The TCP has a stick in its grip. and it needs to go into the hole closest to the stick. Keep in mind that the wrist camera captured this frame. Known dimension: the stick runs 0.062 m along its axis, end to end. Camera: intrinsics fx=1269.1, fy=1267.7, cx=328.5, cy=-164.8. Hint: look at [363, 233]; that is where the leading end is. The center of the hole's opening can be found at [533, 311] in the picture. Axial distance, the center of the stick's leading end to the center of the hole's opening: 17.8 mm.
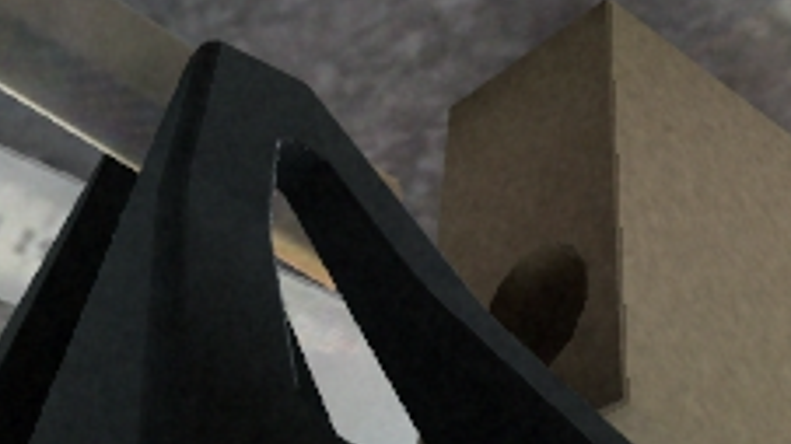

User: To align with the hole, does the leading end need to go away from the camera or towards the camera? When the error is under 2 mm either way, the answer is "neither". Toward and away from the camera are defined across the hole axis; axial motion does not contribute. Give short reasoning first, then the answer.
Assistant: Leading end at [363, 233], hole at [533, 311]
Gap along the axis ≈ 17.8 mm
Pushed straight in, it lands at [480, 308]
Its miss has a component of 47.2 px away from the camera
Scale that way ≈ 5.11 px/mm
Offset = 47.2 / 5.11 = 9.2 mm
So: towards
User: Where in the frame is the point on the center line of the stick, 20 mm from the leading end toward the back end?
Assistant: [220, 144]
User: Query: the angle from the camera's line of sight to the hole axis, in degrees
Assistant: 56
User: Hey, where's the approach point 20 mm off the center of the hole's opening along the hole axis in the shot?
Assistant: [394, 221]
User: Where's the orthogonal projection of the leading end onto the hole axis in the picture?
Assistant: [410, 231]
